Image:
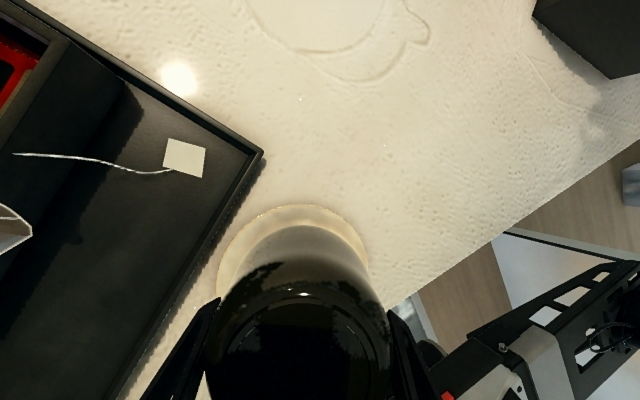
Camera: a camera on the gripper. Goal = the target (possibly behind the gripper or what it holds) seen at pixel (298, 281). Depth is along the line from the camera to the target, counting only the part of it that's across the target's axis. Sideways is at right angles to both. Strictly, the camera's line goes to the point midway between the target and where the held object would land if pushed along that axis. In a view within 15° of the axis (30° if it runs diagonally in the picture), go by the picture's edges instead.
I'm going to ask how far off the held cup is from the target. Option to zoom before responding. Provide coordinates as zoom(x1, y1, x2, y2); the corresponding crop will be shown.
zoom(160, 80, 480, 400)
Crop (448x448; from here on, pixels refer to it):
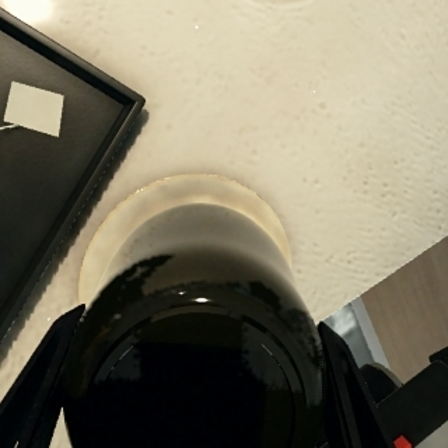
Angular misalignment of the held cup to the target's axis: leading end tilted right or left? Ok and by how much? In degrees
Right, 10 degrees
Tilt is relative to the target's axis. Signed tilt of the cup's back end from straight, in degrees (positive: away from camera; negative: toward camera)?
-11°
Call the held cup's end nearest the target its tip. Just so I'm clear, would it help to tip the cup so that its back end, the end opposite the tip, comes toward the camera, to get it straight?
No
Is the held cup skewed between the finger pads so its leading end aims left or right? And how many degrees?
Left, 1 degree
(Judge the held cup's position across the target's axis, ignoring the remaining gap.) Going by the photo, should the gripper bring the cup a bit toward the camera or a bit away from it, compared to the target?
A bit away from the camera, 1.4 mm.
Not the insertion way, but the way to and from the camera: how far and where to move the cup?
1.4 mm farther from the camera
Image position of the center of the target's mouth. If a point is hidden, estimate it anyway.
x=193, y=281
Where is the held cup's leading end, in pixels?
x=199, y=290
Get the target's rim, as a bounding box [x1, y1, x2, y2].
[86, 181, 286, 377]
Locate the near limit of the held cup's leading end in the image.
x=159, y=211
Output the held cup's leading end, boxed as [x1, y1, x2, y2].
[109, 203, 286, 377]
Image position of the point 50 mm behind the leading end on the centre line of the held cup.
x=198, y=339
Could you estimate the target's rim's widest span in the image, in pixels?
209 px
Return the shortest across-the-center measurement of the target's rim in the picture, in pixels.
186 px
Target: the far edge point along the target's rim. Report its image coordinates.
x=236, y=358
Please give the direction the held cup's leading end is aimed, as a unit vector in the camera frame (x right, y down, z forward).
[-0.06, -0.03, 1.00]
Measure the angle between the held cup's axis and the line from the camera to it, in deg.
20 degrees
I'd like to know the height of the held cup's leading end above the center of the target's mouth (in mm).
14.3 mm
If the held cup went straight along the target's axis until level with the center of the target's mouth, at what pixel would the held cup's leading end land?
x=193, y=279
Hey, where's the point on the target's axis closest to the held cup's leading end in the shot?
x=200, y=293
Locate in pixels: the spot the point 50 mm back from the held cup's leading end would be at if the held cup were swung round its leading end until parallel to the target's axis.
x=230, y=347
